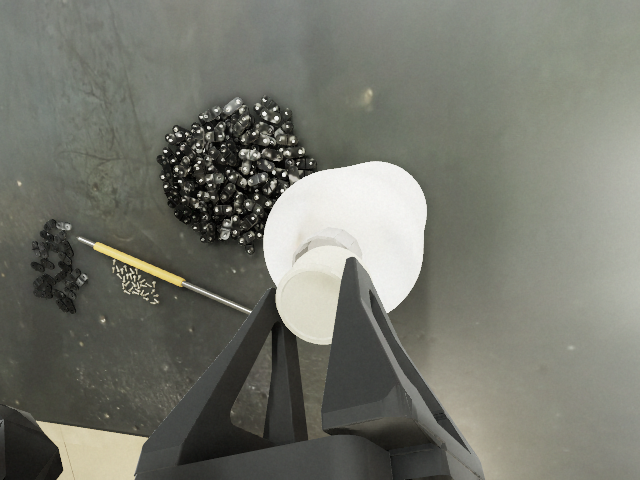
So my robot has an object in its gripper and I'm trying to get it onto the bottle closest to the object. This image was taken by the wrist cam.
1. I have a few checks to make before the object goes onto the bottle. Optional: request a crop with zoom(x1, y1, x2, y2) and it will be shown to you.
zoom(280, 210, 430, 360)
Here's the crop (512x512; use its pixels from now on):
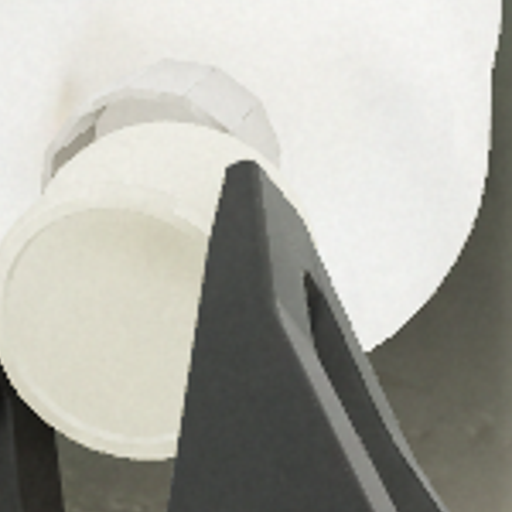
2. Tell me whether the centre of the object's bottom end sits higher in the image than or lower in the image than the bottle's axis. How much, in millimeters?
Lower, 7.1 mm
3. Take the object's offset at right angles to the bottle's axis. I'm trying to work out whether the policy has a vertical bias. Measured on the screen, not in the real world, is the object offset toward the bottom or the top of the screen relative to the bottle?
Bottom
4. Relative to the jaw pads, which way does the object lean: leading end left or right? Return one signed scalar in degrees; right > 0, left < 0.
0
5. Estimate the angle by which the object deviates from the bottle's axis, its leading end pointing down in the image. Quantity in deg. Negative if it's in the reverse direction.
-1
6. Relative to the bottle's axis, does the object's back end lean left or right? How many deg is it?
Left, 1°
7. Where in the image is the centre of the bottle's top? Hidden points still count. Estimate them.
(145, 196)
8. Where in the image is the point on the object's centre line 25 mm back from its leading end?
(122, 328)
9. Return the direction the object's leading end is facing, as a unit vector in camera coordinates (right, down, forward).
[0.30, -0.23, 0.93]
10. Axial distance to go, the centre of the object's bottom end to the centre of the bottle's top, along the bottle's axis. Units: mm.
3.9 mm
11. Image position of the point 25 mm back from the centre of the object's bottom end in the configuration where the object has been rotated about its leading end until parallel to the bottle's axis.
(127, 325)
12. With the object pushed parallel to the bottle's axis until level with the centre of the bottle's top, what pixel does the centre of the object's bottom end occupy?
(184, 247)
